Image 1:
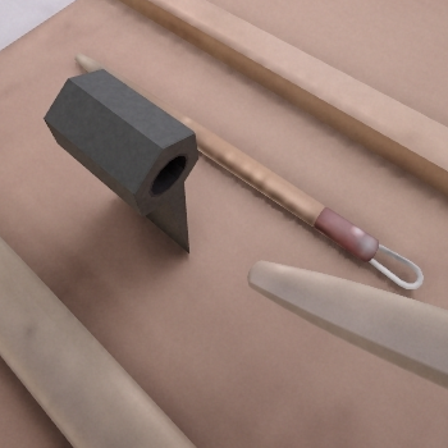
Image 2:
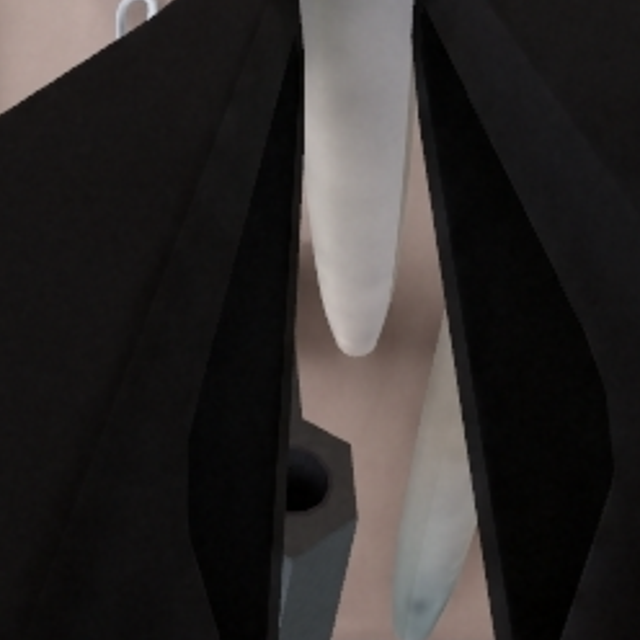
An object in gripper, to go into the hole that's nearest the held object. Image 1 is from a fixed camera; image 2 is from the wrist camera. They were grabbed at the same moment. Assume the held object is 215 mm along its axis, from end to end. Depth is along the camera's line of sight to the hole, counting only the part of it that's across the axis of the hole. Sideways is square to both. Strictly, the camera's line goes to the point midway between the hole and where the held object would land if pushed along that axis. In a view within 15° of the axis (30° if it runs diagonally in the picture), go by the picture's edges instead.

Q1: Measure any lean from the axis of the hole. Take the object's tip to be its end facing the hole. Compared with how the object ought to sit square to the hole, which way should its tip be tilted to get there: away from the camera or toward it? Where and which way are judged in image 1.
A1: Toward it
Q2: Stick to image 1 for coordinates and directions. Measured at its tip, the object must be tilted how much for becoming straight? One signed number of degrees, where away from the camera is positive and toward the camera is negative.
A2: -18°
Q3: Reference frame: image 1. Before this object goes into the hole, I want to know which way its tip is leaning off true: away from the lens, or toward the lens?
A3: Away from the lens
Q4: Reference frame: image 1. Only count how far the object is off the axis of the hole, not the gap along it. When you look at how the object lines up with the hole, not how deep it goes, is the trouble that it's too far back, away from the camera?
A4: No
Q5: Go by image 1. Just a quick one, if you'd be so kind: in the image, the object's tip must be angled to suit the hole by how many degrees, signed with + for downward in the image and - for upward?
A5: -17°
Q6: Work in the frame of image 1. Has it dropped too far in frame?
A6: Yes
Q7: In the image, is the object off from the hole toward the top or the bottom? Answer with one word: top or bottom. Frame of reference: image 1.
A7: bottom
